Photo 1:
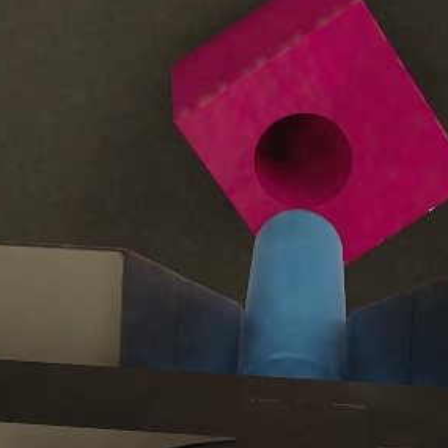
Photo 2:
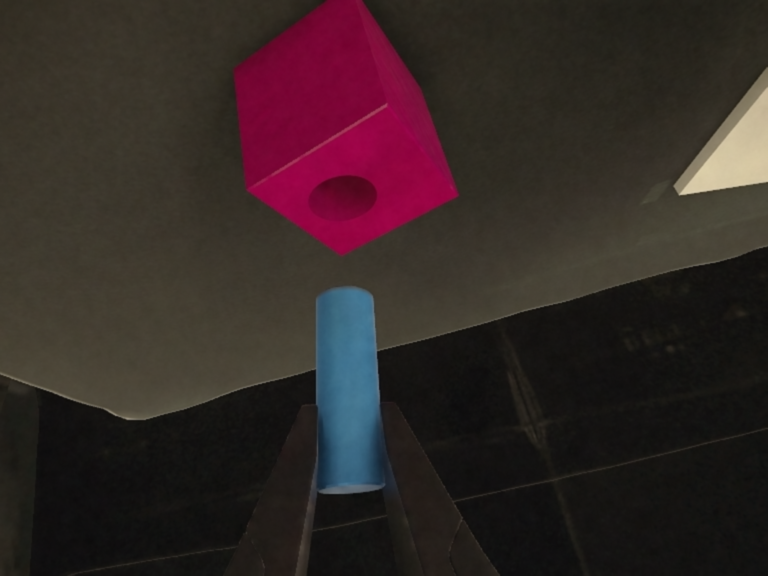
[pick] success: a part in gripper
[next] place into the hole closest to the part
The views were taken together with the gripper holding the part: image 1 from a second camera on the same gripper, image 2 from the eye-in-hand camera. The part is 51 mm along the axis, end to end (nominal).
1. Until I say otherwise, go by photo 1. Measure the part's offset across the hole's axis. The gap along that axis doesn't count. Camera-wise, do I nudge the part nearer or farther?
nearer

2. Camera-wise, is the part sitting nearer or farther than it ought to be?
farther

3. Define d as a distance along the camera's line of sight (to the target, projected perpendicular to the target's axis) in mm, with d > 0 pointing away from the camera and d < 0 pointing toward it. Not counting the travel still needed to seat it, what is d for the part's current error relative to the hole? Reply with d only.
5

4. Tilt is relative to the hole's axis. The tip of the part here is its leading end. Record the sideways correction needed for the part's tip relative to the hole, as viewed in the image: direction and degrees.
Left, 8.0°

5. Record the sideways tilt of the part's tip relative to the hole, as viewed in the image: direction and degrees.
Right, 8.0°

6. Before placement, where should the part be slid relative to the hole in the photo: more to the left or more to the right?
It should be slid more to the right.

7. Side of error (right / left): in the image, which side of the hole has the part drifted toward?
Left
